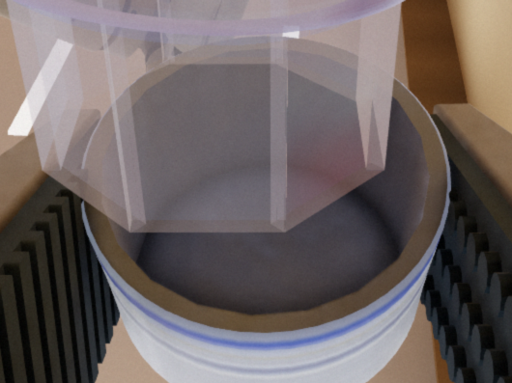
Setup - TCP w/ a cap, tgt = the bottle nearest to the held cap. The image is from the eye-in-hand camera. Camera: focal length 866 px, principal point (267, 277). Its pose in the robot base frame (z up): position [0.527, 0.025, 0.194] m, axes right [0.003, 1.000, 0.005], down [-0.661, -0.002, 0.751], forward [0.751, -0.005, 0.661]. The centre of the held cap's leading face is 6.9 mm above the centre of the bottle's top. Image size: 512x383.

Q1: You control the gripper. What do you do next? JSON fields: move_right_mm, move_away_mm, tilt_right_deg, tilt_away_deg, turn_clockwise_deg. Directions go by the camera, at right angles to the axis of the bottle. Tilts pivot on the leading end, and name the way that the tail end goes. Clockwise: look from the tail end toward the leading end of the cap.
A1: {"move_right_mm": -3.9, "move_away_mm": -4.6, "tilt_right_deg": -2, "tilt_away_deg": -19, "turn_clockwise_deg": 0}
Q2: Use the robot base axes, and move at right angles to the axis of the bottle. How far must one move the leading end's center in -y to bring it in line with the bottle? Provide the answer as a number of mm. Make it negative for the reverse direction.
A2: 4
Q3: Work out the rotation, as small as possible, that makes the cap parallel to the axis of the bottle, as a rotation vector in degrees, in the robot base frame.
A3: [1, -19, 0]
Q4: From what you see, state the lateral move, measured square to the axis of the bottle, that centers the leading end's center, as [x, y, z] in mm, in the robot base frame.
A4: [-4.8, -3.7, 0.0]
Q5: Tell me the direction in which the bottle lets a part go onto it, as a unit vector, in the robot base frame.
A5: [0.00, 0.00, -1.00]
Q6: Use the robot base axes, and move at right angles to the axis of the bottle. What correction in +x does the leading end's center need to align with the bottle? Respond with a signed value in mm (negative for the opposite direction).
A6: -5
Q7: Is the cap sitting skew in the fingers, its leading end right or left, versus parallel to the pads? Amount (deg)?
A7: 0 deg
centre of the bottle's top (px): (218, 132)
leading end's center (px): (264, 169)
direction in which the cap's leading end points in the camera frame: [-0.02, -0.49, -0.87]
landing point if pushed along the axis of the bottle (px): (263, 102)
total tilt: 19 deg
